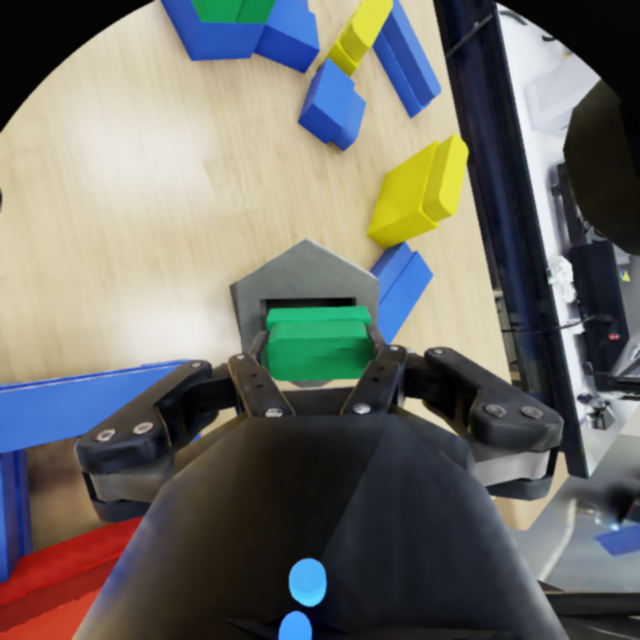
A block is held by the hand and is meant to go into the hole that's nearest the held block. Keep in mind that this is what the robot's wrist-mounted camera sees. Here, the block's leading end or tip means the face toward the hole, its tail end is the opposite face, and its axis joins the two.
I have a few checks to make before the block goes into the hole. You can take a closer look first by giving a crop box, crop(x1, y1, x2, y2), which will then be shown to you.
crop(210, 230, 410, 430)
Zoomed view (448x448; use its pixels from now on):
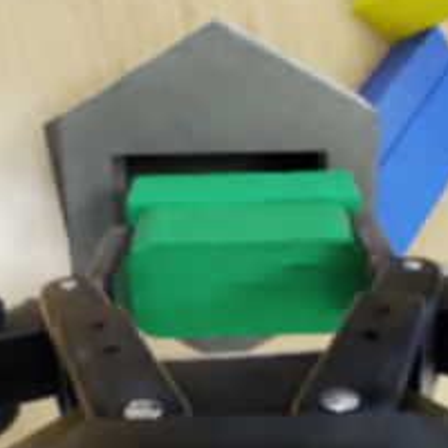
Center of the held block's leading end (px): (243, 221)
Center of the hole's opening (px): (220, 205)
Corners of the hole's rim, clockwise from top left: (110, 155), (327, 150), (325, 254), (118, 258)
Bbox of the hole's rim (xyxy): [110, 150, 327, 258]
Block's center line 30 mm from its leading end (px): (244, 271)
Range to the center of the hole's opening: 21.3 cm
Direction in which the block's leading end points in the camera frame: [-0.02, -0.41, 0.91]
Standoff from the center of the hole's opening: 6.7 mm
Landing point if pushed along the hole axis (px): (243, 214)

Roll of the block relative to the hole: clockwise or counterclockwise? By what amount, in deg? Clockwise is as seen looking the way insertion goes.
0 deg

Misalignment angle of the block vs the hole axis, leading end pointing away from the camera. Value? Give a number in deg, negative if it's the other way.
-7

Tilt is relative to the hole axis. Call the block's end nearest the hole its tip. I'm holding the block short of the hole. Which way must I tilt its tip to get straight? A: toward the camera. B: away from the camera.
B

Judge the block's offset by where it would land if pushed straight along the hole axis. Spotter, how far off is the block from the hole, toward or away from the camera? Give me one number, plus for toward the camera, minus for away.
-2.5 mm
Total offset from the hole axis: 7.4 mm
